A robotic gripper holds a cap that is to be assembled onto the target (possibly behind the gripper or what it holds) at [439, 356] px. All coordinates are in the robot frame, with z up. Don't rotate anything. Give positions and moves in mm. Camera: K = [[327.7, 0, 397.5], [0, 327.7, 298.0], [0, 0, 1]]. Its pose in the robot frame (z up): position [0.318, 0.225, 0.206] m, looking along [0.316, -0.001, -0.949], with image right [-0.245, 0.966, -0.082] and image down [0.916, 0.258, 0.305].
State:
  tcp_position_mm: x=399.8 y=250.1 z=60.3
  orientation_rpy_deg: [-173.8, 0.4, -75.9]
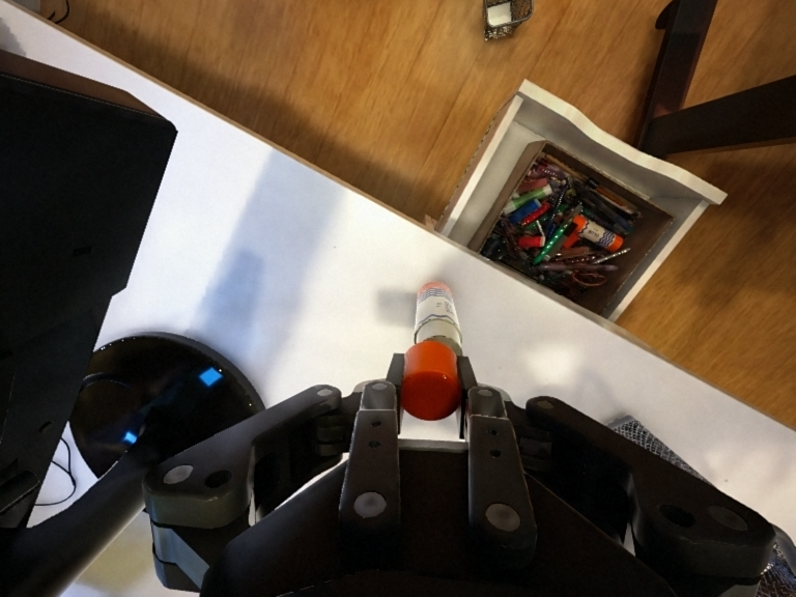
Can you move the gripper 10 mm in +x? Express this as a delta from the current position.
x=10.0 y=0.0 z=0.0

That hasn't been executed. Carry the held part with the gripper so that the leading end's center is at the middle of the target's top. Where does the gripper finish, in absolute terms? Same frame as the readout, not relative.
x=396.7 y=254.0 z=55.6
